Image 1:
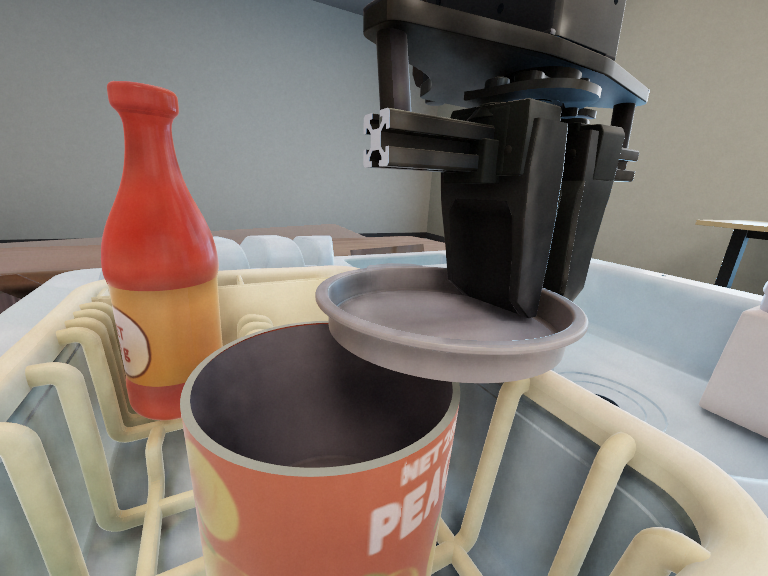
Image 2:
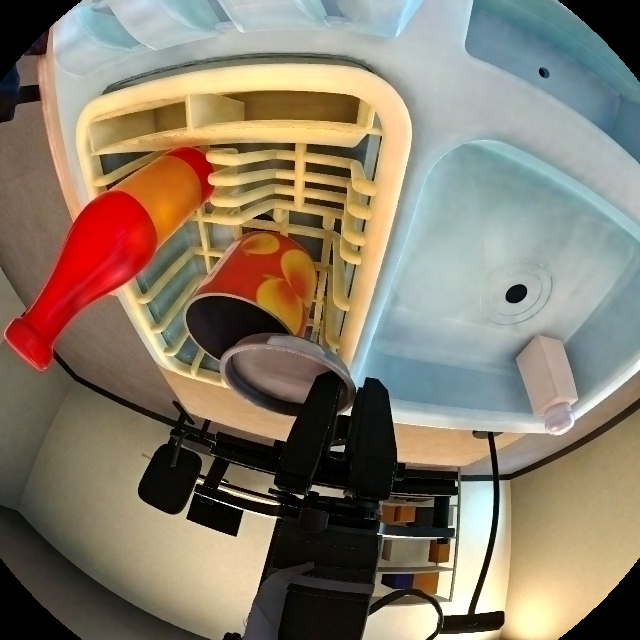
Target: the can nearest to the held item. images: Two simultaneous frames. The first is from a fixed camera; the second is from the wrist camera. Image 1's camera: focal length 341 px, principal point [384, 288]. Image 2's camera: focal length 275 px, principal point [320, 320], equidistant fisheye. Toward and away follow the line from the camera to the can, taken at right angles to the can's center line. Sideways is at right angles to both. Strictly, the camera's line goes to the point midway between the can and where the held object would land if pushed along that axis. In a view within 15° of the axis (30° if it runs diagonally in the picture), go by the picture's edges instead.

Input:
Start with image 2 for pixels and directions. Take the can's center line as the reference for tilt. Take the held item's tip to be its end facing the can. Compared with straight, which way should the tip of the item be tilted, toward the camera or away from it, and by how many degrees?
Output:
Toward the camera, 2°
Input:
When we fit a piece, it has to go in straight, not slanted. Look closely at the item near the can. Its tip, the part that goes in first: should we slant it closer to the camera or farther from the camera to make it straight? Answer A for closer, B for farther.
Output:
A
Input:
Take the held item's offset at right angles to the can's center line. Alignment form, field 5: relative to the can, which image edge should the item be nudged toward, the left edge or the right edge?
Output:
Left edge
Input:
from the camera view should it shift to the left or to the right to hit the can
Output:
to the left
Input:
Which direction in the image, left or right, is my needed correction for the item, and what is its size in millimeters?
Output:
Left, 29 mm
